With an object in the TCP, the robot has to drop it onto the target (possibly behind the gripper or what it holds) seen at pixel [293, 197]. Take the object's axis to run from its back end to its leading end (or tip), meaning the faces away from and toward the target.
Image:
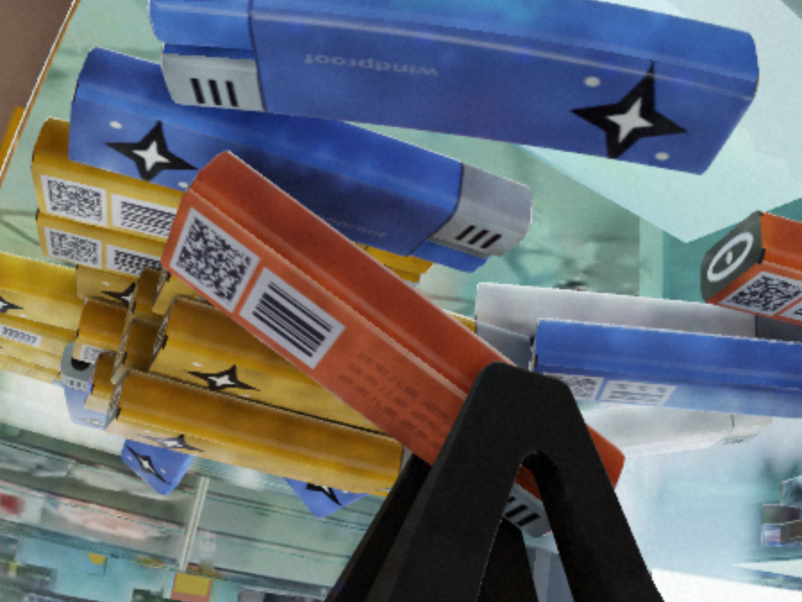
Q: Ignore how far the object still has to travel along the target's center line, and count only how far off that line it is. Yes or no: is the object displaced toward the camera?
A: No
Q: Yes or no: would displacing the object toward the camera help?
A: Yes
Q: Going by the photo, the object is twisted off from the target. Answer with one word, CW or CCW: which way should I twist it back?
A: CW
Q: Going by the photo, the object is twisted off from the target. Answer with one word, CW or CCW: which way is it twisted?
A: CCW
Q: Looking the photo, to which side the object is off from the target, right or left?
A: Right
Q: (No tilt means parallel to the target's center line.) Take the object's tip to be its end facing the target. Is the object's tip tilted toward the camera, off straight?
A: No.
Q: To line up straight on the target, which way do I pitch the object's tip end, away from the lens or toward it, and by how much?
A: Toward the lens, 20°
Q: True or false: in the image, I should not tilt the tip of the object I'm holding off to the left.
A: False
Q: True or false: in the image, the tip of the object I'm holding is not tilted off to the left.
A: True
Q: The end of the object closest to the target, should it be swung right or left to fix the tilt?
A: It should be swung left.
